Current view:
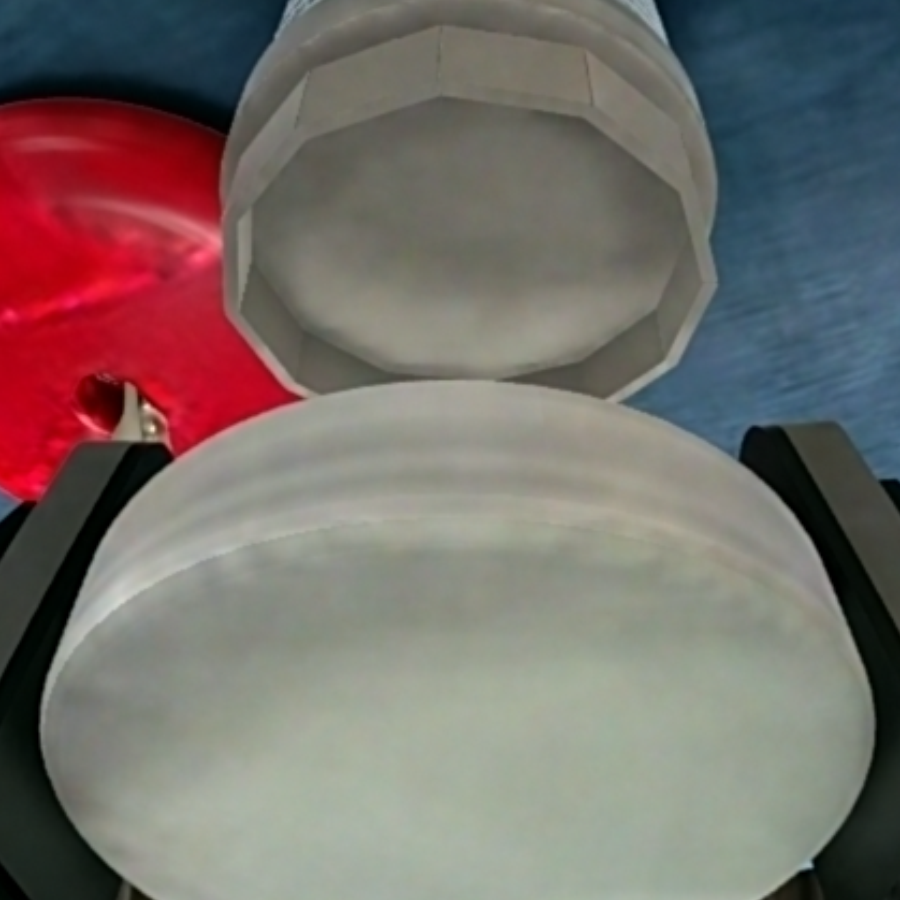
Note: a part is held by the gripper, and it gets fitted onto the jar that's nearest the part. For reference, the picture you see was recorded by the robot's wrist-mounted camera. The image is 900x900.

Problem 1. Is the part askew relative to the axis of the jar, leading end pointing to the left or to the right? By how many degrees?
left, 0.5°
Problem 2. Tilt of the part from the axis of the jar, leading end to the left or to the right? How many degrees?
left, 0.5°
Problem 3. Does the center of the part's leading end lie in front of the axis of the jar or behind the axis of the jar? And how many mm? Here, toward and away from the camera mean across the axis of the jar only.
behind, 0.3 mm
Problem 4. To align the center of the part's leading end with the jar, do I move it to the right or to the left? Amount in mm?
right, 0.2 mm
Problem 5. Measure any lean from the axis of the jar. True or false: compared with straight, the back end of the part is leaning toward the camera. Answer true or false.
true
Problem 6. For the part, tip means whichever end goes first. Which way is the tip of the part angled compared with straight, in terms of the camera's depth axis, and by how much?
Away from the camera, 18.2°
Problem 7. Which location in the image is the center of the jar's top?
(464, 294)
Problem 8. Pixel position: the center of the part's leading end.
(457, 700)
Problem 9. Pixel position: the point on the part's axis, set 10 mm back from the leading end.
(458, 824)
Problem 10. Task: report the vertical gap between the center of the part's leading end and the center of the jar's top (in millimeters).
38.4 mm
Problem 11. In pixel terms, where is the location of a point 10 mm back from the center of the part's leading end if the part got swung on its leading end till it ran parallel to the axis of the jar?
(456, 841)
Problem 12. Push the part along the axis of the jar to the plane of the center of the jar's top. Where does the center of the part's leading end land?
(462, 296)
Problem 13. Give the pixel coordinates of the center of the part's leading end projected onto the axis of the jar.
(460, 699)
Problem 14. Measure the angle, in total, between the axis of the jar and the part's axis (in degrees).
18.2°
